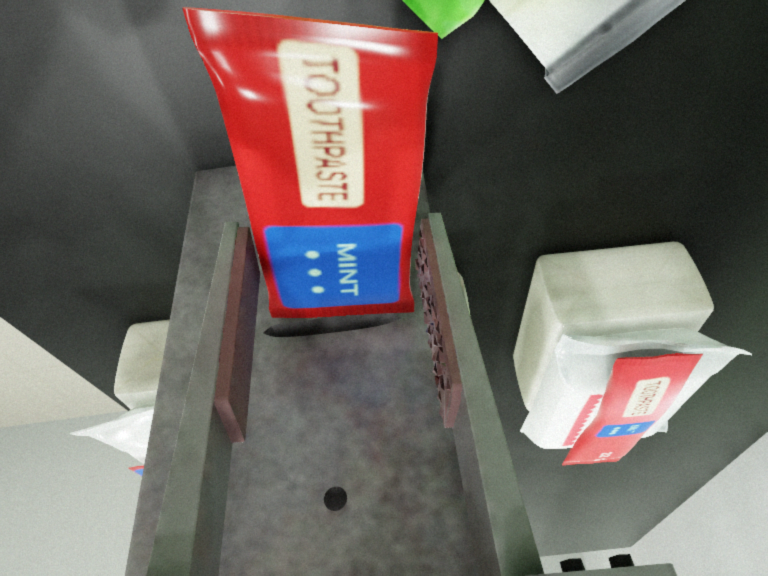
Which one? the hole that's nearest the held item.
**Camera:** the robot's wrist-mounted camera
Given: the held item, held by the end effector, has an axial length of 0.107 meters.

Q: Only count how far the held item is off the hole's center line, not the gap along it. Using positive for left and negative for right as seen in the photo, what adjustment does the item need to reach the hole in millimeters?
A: +5.0 mm
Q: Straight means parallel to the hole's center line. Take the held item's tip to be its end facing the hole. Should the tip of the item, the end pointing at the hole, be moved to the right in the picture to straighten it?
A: Yes
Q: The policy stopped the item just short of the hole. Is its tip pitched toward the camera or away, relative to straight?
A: Its tip is pitched away from the camera.
